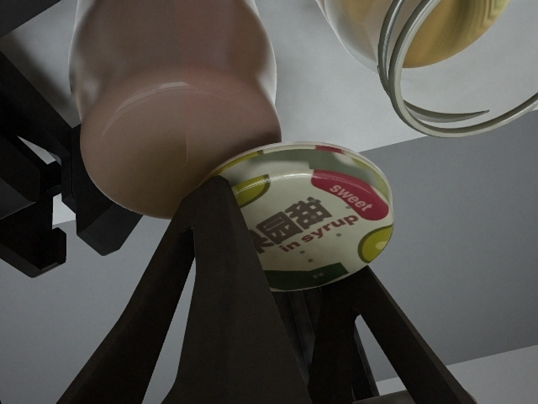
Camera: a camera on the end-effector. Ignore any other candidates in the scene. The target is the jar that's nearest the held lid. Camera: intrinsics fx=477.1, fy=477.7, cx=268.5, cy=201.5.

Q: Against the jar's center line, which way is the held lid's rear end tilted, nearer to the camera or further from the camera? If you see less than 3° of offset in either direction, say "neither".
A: neither
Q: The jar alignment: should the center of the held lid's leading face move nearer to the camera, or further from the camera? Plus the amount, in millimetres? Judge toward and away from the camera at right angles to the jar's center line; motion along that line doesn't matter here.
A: 22 mm nearer
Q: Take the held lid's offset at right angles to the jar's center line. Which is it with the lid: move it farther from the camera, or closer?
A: Move it closer to the camera, 22 mm.
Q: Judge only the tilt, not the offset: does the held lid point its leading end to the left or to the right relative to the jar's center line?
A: Right
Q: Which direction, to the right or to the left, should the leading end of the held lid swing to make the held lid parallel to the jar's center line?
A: Left
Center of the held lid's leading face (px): [290, 214]
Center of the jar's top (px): [186, 162]
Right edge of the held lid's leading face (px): [391, 202]
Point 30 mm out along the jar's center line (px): [198, 253]
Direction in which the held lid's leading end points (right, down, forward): [-0.08, -0.76, 0.64]
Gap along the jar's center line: 8 mm
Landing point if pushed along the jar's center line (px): [284, 195]
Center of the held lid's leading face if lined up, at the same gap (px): [189, 182]
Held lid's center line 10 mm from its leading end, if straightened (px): [298, 241]
